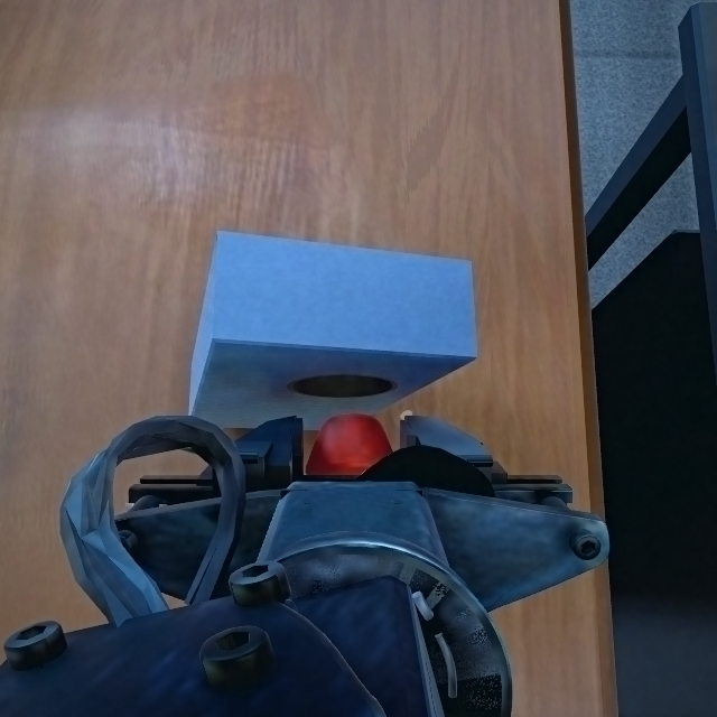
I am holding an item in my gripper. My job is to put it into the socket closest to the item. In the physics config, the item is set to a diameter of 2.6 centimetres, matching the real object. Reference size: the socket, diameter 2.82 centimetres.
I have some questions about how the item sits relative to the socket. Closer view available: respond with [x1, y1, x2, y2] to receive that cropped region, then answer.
[220, 310, 420, 510]
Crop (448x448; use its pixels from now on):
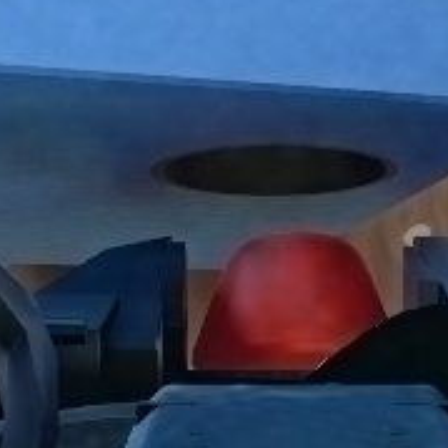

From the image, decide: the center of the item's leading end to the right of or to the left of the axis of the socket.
Right

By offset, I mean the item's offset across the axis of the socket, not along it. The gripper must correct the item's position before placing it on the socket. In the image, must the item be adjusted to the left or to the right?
To the left

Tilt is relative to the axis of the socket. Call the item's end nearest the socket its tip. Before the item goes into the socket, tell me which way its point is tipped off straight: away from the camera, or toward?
Away

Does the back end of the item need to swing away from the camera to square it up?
Yes

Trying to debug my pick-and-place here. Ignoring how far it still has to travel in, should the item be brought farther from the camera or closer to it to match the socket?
Closer

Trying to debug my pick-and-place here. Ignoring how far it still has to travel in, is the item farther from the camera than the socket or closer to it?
Farther
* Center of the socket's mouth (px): (274, 172)
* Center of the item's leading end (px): (295, 238)
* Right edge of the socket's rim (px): (387, 171)
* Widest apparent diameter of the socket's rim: 227 px
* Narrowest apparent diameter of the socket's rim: 49 px
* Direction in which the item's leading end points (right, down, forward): [-0.01, -0.94, 0.34]
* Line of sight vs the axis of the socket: 78°
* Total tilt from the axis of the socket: 5°
